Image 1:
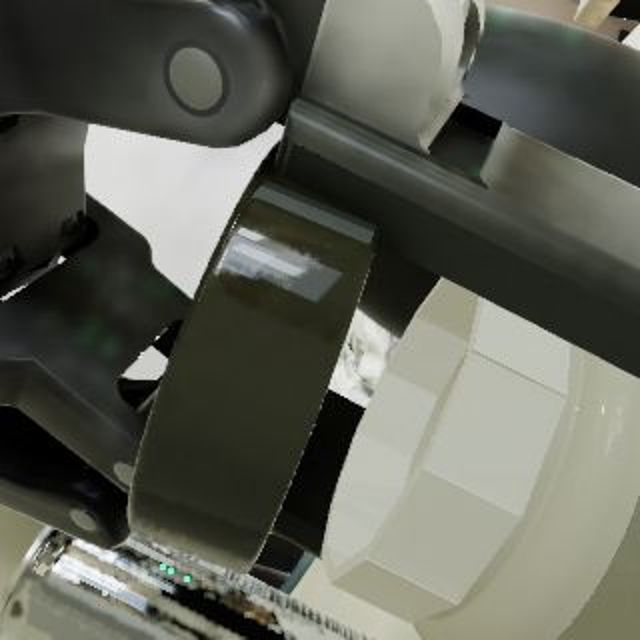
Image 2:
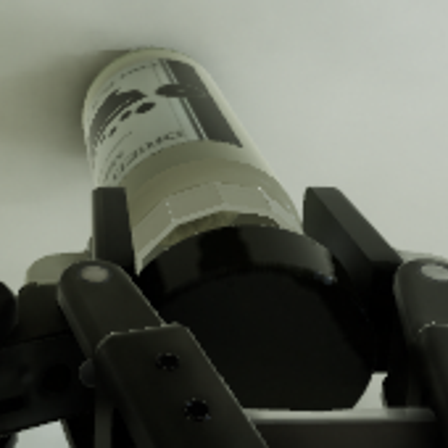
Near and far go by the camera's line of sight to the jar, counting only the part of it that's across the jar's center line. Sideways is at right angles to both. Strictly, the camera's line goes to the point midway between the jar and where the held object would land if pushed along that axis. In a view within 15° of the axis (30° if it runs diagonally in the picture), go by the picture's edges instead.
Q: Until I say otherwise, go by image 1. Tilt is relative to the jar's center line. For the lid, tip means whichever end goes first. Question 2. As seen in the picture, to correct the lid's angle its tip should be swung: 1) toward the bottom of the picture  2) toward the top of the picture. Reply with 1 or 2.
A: 1

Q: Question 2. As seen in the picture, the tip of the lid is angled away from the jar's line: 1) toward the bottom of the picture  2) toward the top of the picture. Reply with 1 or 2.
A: 2

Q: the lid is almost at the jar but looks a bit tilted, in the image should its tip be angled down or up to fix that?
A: its tip should be angled down.
